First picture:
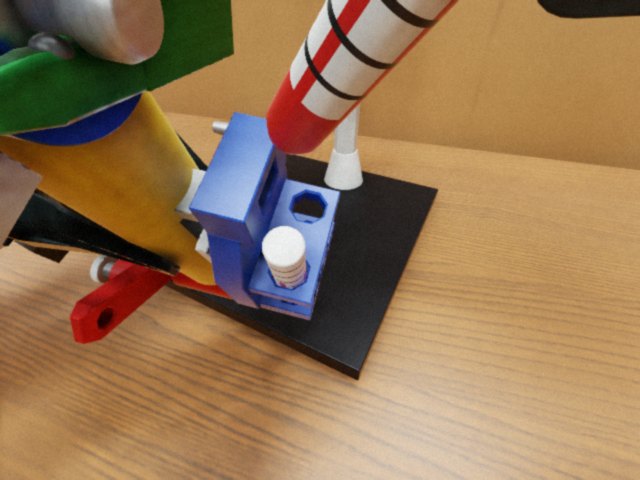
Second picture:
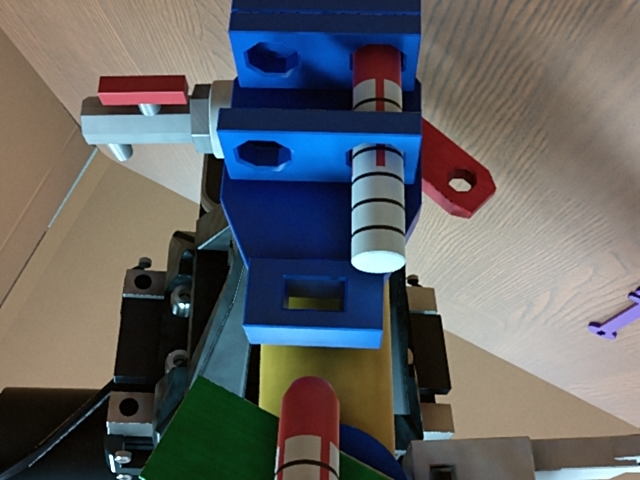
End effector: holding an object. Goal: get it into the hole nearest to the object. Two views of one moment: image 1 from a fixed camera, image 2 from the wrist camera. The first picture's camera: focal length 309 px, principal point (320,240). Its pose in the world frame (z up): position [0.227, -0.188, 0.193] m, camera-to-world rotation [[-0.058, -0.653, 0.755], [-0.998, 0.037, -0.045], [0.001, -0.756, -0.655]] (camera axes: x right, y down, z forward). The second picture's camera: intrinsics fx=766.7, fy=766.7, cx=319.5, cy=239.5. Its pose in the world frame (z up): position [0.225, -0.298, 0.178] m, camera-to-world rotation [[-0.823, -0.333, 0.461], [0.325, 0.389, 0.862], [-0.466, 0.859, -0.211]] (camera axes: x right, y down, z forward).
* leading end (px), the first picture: (288,135)
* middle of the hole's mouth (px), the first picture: (308,206)
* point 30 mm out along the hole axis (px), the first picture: (307,137)
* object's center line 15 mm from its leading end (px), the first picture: (336,69)
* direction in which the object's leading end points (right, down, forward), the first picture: [-0.46, 0.21, 0.86]
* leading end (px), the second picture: (310,389)
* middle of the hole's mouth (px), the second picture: (264,155)
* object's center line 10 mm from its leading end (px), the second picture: (308,442)
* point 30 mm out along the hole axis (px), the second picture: (252,315)
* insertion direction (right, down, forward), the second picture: [0.03, -0.92, 0.40]
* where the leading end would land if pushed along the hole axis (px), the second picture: (319,157)
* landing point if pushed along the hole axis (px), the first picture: (298,236)
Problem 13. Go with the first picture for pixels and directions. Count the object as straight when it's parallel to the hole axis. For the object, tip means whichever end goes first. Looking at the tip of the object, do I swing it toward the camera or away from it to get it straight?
Toward
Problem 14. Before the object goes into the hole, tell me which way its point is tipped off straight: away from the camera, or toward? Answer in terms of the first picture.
Away
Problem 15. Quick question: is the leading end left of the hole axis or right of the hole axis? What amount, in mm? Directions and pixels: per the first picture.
left, 3.4 mm
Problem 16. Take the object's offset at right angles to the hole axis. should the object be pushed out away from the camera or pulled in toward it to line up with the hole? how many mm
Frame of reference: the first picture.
pushed out away from the camera, 9.4 mm
